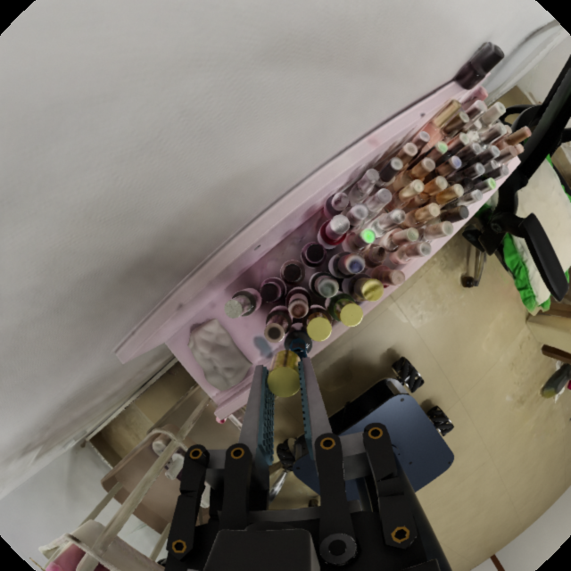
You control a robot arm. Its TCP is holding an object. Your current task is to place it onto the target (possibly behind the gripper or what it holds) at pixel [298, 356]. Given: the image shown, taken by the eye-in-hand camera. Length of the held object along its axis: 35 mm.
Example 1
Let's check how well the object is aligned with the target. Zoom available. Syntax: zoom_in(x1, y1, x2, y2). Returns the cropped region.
zoom_in(250, 310, 350, 410)
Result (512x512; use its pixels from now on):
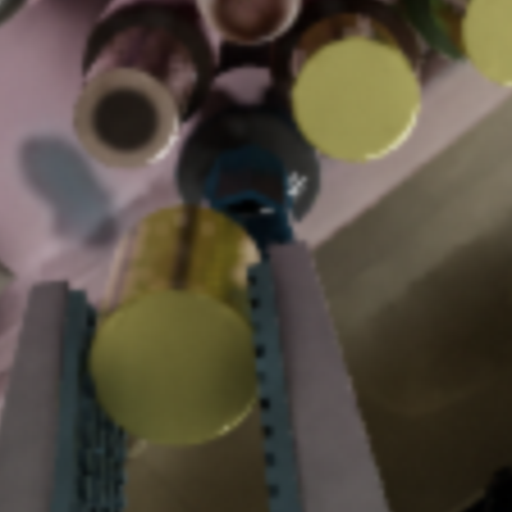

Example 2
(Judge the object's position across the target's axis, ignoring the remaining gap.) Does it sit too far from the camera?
No.

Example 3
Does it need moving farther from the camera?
Yes.

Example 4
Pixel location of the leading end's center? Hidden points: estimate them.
(186, 274)

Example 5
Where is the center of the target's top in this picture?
(247, 236)

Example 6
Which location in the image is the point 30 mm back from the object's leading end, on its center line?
(178, 354)

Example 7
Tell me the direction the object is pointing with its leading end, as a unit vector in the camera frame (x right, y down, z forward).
[0.04, -0.03, 1.00]

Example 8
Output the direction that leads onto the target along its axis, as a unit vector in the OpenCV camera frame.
[0.05, -0.05, 1.00]

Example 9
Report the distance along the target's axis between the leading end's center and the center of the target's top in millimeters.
Unclear at this size: roughly 18 to 41 mm. A closer look would settle it.

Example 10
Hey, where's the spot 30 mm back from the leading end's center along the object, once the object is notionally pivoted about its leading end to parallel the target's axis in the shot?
(174, 357)
